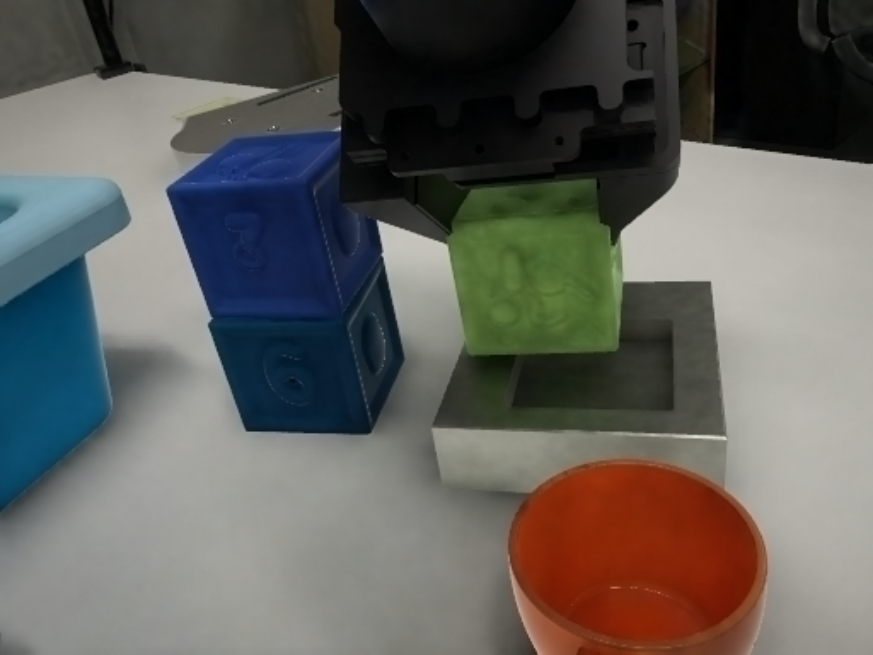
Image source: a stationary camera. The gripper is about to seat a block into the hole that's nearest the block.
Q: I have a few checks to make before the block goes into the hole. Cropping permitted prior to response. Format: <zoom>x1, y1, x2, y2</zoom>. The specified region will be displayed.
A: <zoom>380, 90, 760, 470</zoom>
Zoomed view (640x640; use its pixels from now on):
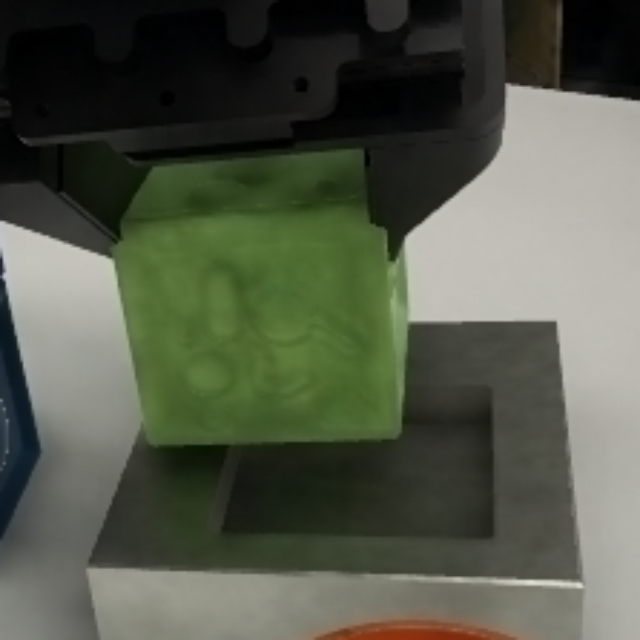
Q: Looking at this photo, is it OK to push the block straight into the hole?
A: Not yet. Shift the block 14.3 mm to the right and 26.1 mm toward the viewer. Then guide it straight in.
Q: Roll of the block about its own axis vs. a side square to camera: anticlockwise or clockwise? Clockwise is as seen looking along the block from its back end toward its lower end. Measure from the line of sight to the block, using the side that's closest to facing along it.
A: clockwise
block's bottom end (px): (284, 379)
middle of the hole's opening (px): (356, 454)
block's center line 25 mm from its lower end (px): (272, 281)
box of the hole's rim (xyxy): [204, 385, 495, 541]
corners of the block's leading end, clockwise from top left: (189, 326), (409, 315), (401, 444), (147, 449)
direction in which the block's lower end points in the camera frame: [0.18, 0.85, 0.50]
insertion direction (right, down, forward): [0.15, 0.85, 0.51]
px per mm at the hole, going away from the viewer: 2.7
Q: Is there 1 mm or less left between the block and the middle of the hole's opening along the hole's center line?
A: no
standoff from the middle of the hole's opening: 4.2 mm
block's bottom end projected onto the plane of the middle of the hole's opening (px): (286, 395)
